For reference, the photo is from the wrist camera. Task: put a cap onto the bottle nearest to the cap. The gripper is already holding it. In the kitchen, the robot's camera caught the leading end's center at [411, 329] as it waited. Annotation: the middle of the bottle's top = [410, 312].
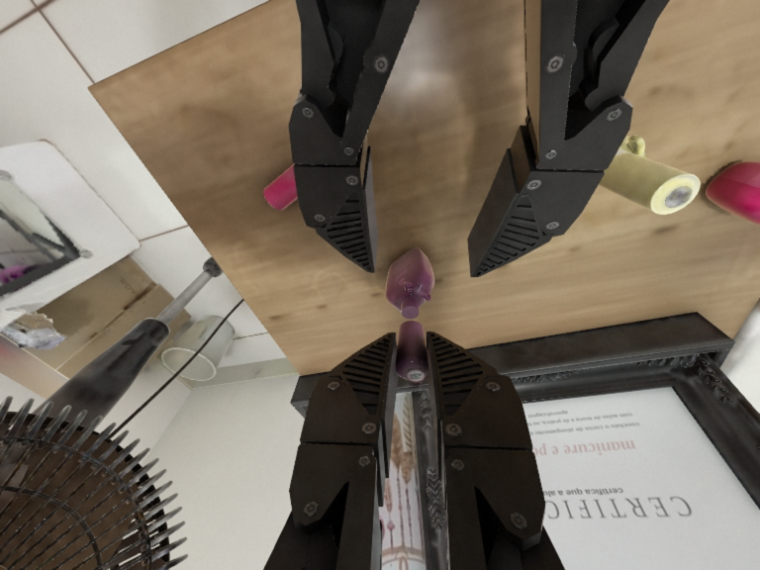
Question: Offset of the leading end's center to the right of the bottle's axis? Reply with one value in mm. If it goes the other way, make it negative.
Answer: 0.1
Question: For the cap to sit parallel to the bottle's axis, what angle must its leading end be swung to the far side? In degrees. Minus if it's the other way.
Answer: -4
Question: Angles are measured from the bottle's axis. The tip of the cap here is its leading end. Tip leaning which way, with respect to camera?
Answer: Away from the camera.
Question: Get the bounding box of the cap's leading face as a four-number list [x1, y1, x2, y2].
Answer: [398, 319, 423, 339]
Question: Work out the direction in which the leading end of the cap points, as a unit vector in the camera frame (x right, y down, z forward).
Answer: [0.08, -0.53, 0.84]
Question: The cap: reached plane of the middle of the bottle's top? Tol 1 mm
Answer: no
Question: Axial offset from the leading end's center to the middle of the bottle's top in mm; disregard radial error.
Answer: 15.1 mm
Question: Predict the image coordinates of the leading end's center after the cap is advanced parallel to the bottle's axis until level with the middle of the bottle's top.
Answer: [410, 312]
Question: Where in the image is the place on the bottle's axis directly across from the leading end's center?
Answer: [410, 329]
